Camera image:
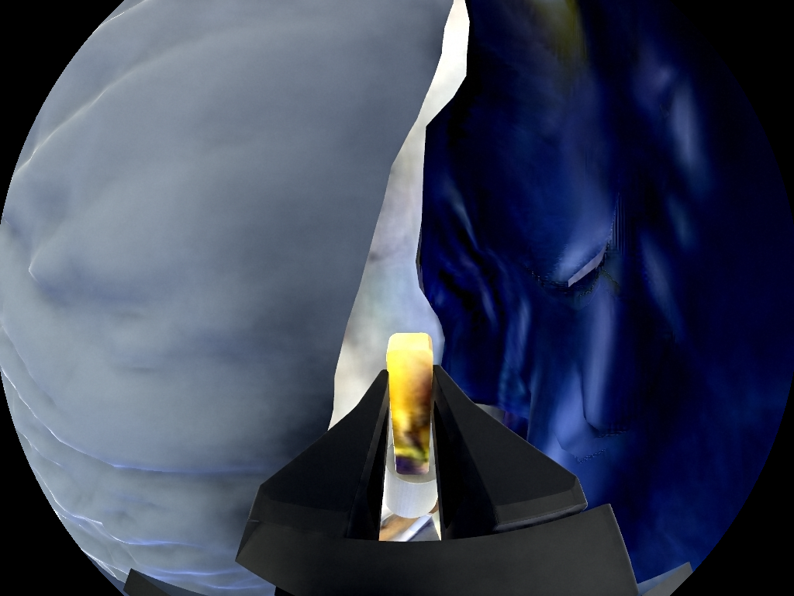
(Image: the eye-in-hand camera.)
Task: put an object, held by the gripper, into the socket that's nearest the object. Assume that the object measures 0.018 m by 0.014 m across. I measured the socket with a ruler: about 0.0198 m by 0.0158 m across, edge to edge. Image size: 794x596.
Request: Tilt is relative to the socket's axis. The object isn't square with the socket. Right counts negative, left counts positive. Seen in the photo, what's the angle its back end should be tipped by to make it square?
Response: -5.1°

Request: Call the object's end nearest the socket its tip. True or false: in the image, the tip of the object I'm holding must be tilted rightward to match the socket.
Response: False

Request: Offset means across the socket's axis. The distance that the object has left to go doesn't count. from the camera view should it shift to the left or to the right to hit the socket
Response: to the right

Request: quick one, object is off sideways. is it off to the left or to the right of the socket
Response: to the left

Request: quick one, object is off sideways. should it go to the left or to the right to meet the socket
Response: to the right

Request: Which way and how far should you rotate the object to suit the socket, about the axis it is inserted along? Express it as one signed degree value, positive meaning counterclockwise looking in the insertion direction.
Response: +13.6°

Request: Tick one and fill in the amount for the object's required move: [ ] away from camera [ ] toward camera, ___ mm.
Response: Away from camera, 10.4 mm
